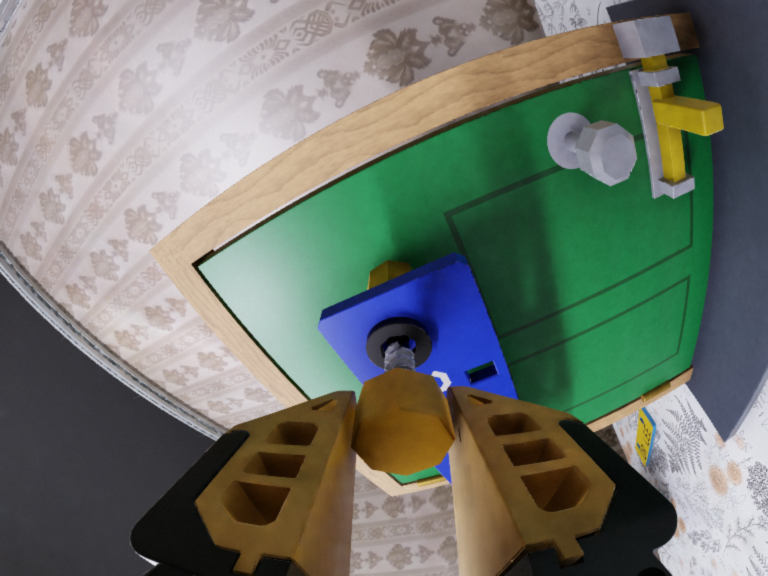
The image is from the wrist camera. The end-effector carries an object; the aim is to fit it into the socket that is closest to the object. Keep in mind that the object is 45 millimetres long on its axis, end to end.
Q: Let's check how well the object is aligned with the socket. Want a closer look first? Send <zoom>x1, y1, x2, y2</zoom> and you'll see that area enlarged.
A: <zoom>350, 320, 490, 460</zoom>
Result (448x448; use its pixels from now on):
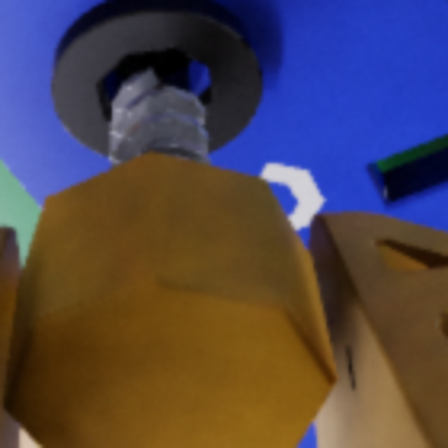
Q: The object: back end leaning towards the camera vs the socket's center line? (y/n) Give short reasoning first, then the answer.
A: If it were straight, the object would be seen about 43° from end-on
It's seen about 31° from end-on
Its back end leans 43 - 31 = 12° towards the camera, so its leading end points away from the camera
Answer: yes
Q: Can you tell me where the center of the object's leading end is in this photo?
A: [157, 104]
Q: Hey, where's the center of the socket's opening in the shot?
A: [157, 94]
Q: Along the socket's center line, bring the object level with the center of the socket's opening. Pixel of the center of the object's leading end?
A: [156, 92]
